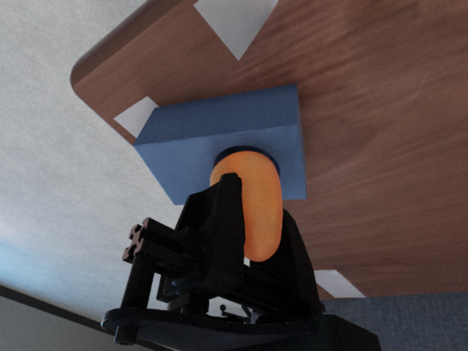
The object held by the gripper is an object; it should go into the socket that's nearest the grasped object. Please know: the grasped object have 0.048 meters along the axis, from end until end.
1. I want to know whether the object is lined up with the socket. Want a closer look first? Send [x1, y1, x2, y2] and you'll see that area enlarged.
[120, 80, 360, 320]
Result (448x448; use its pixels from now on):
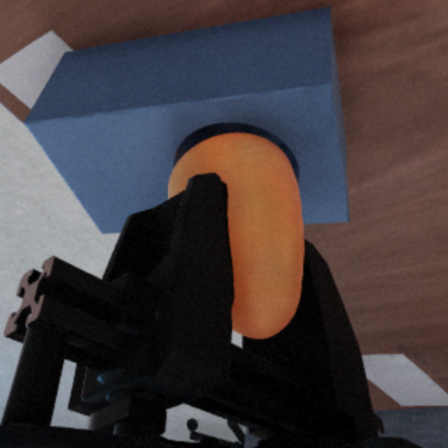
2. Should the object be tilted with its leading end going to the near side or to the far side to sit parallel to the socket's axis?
Near side
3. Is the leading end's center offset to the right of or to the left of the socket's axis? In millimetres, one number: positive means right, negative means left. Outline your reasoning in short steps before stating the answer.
Leading end at (231, 183), socket at (236, 171)
Gap along the axis ≈ 9.3 mm
Pushed straight in, it lands at (234, 159)
Its miss has a component of 3.2 px left
Scale that way ≈ 3.38 px/mm
Offset = 3.2 / 3.38 = 0.9 mm
Answer: -0.9
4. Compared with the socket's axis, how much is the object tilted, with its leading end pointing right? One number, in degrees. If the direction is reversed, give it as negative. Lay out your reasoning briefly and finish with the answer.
Leading end at (231, 183)
30 mm back along its center line: (249, 267)
If it were straight, that would be at (216, 275)
The difference has a component of 31.3 px right
At about 4.2 px/mm, that's 31.3 / 4.2 = 7.5 mm
Its rear end leans asin(7.5 / 30) = 14° that way, so its leading end points left
Answer: -14
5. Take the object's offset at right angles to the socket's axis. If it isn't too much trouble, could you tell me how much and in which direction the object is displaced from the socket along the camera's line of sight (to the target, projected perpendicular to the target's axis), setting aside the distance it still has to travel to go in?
4.7 mm toward the camera
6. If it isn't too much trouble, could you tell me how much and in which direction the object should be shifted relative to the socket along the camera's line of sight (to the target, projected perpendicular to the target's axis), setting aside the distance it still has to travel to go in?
4.7 mm away from the camera
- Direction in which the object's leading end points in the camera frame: [-0.12, -0.65, 0.75]
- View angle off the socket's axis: 47°
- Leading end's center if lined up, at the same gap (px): (232, 194)
